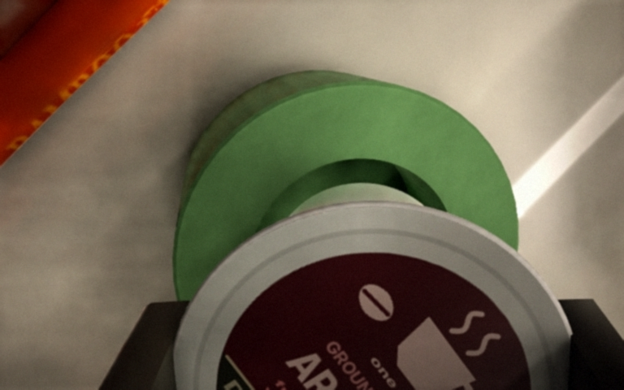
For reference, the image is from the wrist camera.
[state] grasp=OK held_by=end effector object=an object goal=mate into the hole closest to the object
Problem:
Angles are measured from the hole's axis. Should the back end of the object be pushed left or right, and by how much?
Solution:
Right, 13°
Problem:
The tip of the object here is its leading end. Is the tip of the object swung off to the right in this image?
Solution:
Yes.
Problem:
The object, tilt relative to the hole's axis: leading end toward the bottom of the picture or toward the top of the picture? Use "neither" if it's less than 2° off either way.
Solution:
neither
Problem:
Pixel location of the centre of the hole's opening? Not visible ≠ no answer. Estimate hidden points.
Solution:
(355, 262)
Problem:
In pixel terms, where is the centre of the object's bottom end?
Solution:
(360, 269)
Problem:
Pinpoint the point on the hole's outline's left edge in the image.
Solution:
(249, 269)
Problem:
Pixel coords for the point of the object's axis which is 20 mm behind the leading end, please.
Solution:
(364, 314)
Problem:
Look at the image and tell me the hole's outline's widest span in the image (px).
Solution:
212
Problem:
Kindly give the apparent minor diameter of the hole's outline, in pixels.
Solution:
191
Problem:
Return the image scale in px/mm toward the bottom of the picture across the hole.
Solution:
4.5
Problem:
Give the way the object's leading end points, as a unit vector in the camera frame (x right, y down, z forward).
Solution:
[0.05, -0.24, 0.97]
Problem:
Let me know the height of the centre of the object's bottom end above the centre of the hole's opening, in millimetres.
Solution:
4
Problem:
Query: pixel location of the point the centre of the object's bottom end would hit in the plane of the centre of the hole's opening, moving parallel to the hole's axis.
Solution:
(355, 262)
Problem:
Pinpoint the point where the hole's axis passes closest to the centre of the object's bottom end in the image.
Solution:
(360, 269)
